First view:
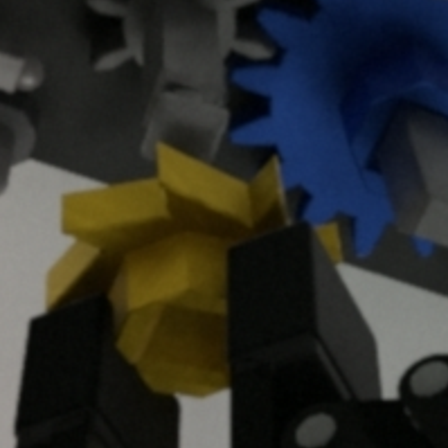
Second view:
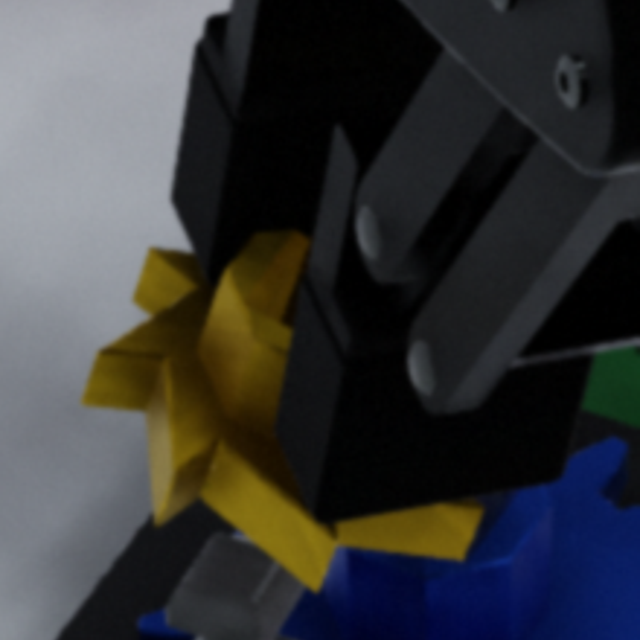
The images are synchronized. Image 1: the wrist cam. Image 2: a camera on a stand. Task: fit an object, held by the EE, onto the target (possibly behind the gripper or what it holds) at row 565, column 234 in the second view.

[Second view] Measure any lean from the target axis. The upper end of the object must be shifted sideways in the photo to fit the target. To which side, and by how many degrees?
Left, 16°

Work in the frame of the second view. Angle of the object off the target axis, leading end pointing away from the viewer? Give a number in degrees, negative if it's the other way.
1
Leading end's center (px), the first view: (189,247)
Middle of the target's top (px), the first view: (185,146)
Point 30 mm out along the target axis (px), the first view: (192,286)
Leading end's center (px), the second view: (293,430)
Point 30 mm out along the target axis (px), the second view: (221,269)
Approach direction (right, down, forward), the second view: [0.10, 0.71, 0.69]
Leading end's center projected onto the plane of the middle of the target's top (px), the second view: (297,569)
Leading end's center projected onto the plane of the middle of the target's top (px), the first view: (186,183)

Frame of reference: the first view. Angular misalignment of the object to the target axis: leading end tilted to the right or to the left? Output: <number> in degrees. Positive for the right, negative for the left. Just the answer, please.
0
